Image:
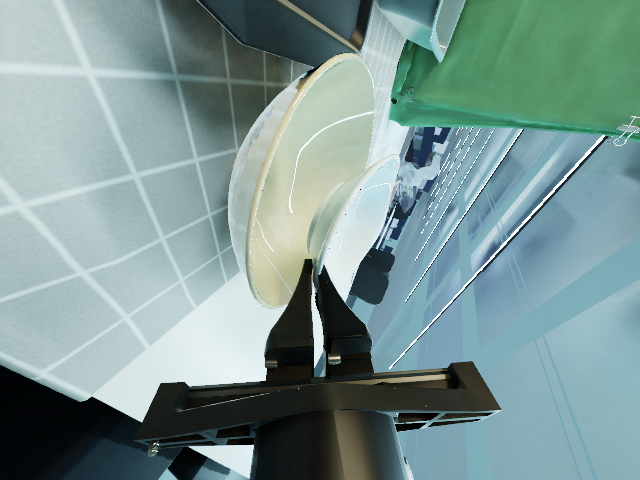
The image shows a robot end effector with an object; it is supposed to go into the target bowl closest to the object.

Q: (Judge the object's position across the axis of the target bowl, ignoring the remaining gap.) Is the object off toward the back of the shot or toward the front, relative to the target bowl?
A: Toward the front
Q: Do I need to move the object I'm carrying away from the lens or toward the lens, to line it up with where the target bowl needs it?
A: I need to move it away from the lens.
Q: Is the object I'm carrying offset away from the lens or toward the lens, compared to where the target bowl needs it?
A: It's offset toward the lens.
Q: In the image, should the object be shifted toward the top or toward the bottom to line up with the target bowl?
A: Toward the top
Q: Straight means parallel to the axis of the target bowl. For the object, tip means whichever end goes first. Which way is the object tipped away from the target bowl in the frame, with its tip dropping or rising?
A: rising
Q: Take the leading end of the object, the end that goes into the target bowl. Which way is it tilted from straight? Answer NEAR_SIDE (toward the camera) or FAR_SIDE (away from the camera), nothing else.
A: FAR_SIDE
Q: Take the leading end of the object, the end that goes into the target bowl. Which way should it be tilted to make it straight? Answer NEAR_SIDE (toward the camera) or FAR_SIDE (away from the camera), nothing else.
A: NEAR_SIDE
